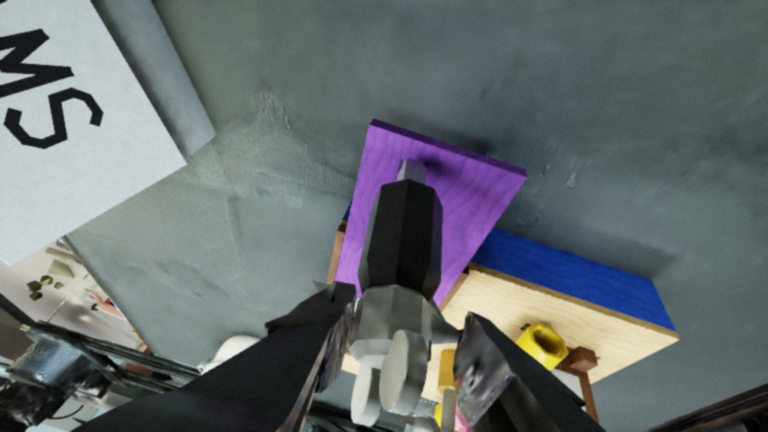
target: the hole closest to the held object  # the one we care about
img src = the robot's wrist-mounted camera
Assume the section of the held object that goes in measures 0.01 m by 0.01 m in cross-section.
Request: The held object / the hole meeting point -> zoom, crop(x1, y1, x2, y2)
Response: crop(340, 110, 480, 250)
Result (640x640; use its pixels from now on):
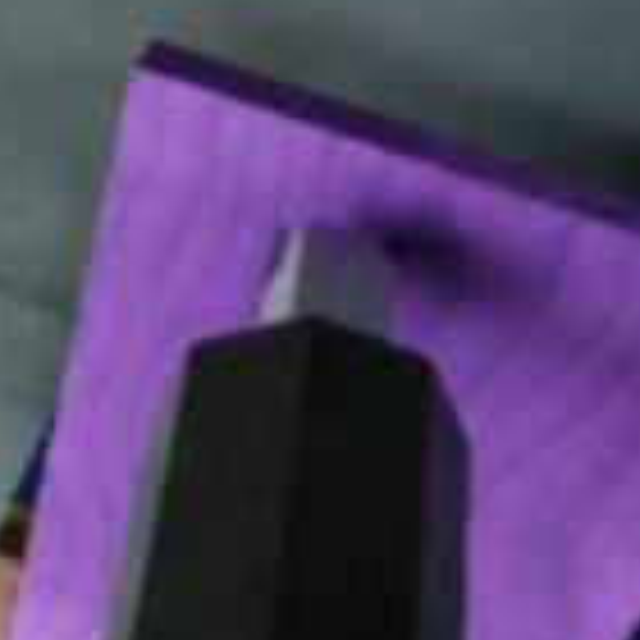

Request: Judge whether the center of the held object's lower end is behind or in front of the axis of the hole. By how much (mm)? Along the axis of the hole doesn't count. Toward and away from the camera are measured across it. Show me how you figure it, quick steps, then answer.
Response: Leading end at [331, 255], hole at [323, 293]
Gap along the axis ≈ 3.9 mm
Pushed straight in, it lands at [337, 234]
Its miss has a component of 60.6 px toward the viewer
Scale that way ≈ 8.23 px/mm
Offset = 60.6 / 8.23 = 7.4 mm
Answer: 7.4 mm in front

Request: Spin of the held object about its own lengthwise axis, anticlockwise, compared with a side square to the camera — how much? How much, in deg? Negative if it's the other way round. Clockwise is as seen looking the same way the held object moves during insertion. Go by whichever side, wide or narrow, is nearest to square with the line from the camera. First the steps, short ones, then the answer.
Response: Across its leading end, its midline runs from [293, 240] to [368, 269]
Square to the camera, that would run from [290, 250] to [372, 259]
So it's rolled about 19° clockwise
Answer: -19

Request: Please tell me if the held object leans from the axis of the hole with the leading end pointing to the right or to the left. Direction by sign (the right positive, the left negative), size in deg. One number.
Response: -6

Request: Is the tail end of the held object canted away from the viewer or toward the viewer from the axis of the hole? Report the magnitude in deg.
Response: 6° away

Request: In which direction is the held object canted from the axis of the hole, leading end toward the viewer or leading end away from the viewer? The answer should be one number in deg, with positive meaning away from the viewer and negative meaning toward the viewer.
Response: -6

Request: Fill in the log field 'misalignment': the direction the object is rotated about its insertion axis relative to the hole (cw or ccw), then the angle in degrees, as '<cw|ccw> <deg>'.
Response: cw 8

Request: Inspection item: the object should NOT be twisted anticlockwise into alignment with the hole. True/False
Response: False
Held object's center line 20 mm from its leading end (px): [313, 398]
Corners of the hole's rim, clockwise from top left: [285, 229], [394, 267], [359, 353], [255, 318]
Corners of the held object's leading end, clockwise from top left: [310, 210], [386, 240], [351, 297], [277, 268]
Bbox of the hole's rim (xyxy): [255, 229, 394, 353]
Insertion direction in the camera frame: [0.22, -0.65, 0.73]
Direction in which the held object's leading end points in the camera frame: [0.14, -0.75, 0.65]
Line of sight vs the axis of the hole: 35°
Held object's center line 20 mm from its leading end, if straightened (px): [295, 375]
